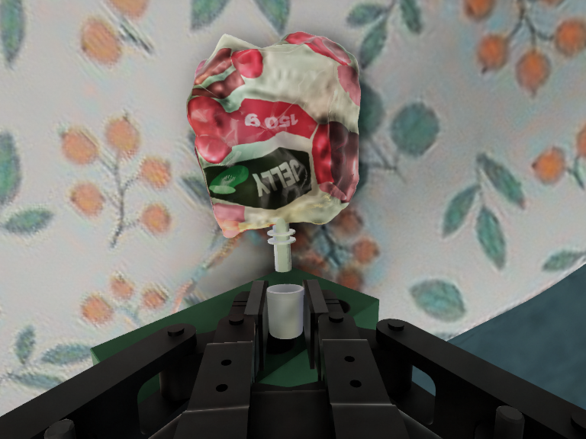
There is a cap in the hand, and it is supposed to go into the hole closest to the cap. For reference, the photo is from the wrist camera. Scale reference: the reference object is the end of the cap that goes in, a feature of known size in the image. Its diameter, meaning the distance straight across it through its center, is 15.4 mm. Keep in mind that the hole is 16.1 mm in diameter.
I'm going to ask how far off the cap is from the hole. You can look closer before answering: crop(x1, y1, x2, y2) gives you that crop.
crop(230, 280, 350, 400)
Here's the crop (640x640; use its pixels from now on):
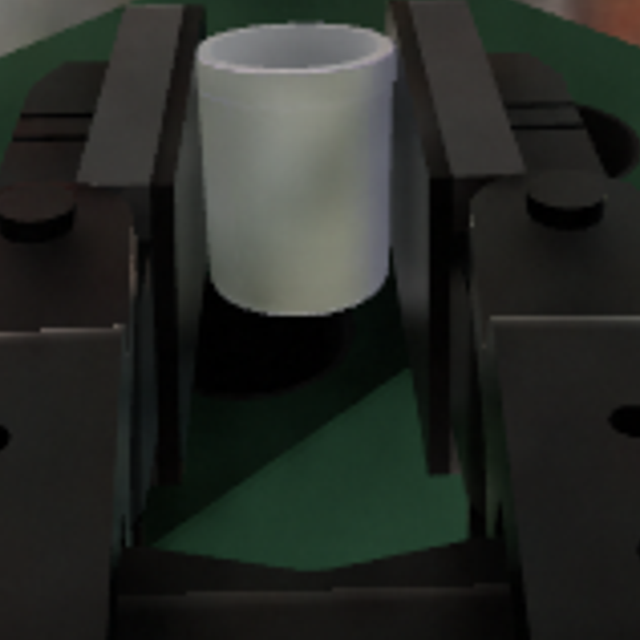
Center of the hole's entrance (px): [248, 330]
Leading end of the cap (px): [300, 287]
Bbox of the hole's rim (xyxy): [149, 273, 347, 394]
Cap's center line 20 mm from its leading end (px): [294, 46]
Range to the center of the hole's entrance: 15.3 cm
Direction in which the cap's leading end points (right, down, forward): [0.02, 1.00, 0.04]
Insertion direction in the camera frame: [0.02, 0.97, 0.26]
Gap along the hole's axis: 2.7 mm
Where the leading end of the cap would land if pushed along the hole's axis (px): [300, 316]
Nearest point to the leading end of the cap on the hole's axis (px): [247, 302]
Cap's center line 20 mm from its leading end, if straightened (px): [293, 66]

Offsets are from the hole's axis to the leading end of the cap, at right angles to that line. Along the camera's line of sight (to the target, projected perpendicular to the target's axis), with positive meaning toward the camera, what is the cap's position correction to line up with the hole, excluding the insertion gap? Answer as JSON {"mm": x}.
{"mm": 1.6}

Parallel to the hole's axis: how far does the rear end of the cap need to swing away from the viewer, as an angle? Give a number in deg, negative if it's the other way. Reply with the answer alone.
-13

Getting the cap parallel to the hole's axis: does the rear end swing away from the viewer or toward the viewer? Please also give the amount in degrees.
Toward, 13 degrees
